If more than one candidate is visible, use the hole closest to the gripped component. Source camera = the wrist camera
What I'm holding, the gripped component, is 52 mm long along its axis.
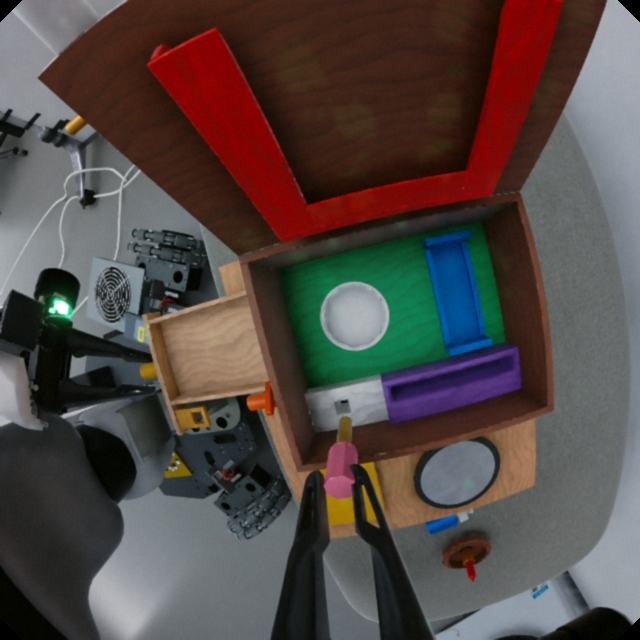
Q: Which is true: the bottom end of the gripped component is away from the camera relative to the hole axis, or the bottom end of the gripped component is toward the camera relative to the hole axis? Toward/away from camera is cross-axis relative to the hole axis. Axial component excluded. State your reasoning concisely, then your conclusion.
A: Leading end at (345, 418), hole at (343, 407)
Gap along the axis ≈ 20.0 mm
Pushed straight in, it lands at (348, 404)
Its miss has a component of 4.1 px toward the camera
Scale that way ≈ 1.63 px/mm
Offset = 4.1 / 1.63 = 2.5 mm
Final answer: toward
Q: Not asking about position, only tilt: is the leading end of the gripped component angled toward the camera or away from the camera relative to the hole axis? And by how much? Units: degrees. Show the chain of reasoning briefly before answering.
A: If it were straight, the gripped component would be seen about 24° from end-on
It's seen about 29° from end-on
Its back end leans 29 - 24 = 5° away from the camera, so its leading end points toward the camera
Final answer: toward, 5°
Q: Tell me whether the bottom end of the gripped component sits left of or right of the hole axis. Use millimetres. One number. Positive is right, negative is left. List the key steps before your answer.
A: Leading end at (345, 418), hole at (343, 407)
Gap along the axis ≈ 20.0 mm
Pushed straight in, it lands at (348, 404)
Its miss has a component of 4.2 px right
Scale that way ≈ 1.77 px/mm
Offset = 4.2 / 1.77 = 2.4 mm
Final answer: 2.4
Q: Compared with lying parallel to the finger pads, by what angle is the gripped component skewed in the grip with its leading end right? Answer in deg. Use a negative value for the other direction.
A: 0
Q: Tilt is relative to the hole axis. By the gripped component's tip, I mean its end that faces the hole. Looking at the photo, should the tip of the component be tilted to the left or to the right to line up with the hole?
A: To the right.
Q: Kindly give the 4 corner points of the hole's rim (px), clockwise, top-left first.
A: (334, 402), (348, 399), (351, 412), (337, 415)
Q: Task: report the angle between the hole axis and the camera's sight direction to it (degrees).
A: 22°
